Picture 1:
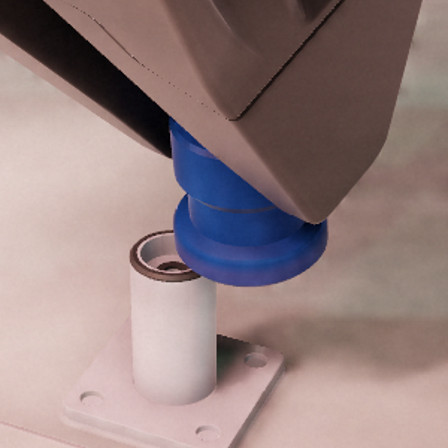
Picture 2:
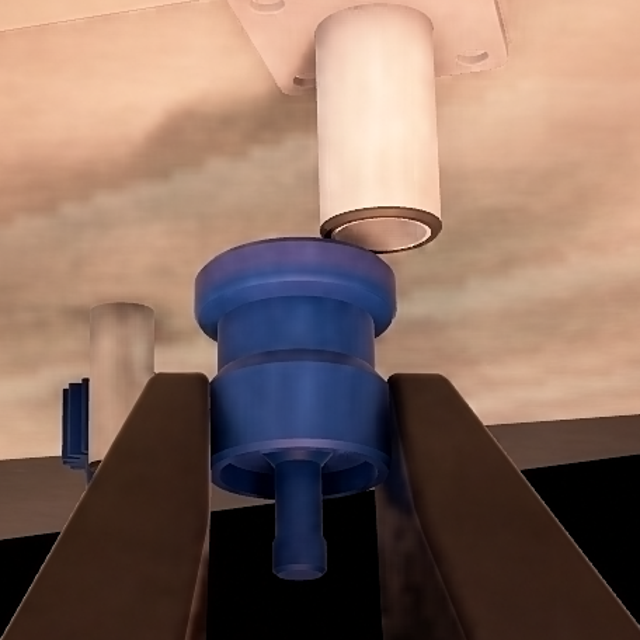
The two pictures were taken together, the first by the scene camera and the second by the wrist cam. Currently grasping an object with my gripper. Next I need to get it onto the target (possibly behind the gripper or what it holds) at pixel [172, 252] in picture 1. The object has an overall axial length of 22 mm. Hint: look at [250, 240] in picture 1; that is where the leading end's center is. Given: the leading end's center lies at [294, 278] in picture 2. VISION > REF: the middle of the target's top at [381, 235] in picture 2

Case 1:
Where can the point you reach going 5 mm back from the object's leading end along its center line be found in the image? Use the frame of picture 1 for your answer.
[248, 199]

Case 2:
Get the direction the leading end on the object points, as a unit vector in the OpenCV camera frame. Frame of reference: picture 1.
[0.15, 0.83, 0.54]

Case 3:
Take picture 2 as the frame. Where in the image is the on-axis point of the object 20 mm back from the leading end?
[299, 548]

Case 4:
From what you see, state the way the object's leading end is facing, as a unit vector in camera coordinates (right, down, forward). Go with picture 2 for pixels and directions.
[0.00, -0.94, 0.33]

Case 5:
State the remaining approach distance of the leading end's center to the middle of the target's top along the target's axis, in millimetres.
2 mm

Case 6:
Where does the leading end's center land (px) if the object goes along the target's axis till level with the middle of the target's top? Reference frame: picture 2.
[293, 258]

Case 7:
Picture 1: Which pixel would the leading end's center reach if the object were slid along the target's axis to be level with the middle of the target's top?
[250, 254]

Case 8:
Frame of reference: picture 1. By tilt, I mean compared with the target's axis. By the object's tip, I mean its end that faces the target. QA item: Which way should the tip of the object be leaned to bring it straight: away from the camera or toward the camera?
The tip should be leaned 5.4° toward the camera.

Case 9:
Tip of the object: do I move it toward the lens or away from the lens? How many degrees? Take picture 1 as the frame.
Toward the lens, 5.4°

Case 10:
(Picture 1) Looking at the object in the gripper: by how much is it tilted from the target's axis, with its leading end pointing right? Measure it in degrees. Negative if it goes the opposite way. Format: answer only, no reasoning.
3.6

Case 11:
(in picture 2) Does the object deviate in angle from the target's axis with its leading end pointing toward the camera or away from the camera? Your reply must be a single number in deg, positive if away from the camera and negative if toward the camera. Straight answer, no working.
6.5

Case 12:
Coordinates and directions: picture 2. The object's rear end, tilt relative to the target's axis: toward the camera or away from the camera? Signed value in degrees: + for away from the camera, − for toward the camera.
-6.5
